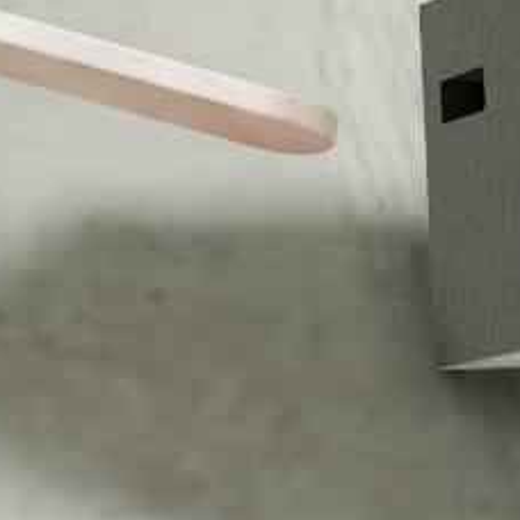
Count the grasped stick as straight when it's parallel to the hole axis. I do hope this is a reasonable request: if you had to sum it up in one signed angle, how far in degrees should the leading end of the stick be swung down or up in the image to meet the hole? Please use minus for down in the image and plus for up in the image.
+15°
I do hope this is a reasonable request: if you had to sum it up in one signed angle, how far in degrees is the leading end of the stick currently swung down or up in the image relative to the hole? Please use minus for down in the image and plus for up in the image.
-15°
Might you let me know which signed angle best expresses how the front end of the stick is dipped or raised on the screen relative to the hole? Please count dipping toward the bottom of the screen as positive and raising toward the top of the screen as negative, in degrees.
+15°
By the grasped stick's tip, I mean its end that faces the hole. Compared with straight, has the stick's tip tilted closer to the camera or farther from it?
Farther from the camera.
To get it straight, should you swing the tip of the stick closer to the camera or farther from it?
closer
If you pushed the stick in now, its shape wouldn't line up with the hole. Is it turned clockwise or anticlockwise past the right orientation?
It's turned anticlockwise past it.
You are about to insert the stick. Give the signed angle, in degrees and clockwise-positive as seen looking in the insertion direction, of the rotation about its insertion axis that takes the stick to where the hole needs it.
+5°
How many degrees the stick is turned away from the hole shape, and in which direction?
5° counterclockwise
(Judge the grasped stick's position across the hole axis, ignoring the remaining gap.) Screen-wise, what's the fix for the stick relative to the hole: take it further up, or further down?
Take it further up on the screen.
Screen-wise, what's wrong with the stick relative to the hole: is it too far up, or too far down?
It's too far down on the screen.
